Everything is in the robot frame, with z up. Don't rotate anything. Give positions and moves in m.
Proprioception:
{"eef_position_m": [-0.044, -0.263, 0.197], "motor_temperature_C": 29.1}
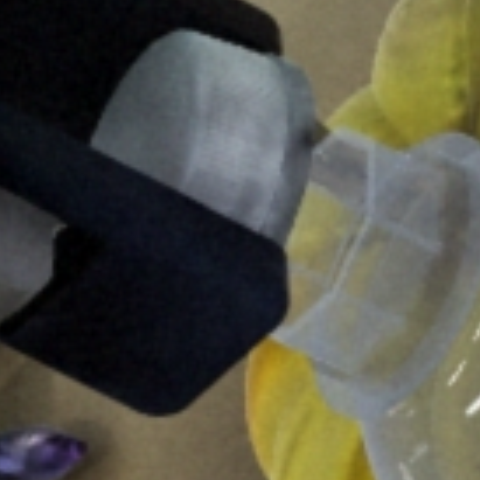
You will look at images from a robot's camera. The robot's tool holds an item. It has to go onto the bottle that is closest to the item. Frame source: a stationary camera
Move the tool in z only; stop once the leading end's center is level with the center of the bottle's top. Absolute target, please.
[-0.044, -0.263, 0.189]
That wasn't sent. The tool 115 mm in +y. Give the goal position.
[-0.044, -0.148, 0.197]
